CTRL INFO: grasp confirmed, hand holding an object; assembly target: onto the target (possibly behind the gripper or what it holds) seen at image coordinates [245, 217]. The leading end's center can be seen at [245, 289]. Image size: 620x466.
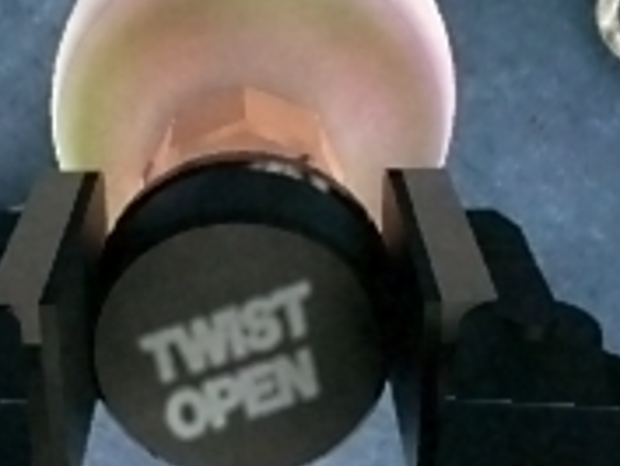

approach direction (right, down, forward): [-0.01, -0.28, 0.96]
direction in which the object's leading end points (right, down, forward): [0.00, -0.23, 0.97]
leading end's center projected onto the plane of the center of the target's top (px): [245, 196]

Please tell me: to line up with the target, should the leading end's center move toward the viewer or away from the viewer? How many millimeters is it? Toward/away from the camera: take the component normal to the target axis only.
away, 3.0 mm

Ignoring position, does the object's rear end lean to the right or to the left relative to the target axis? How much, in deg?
left, 1 degree

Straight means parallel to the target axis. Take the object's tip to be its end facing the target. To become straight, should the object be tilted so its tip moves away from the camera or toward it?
It should be tilted so its tip moves toward the camera.

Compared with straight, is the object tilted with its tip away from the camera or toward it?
It's tilted with its tip away from the camera.
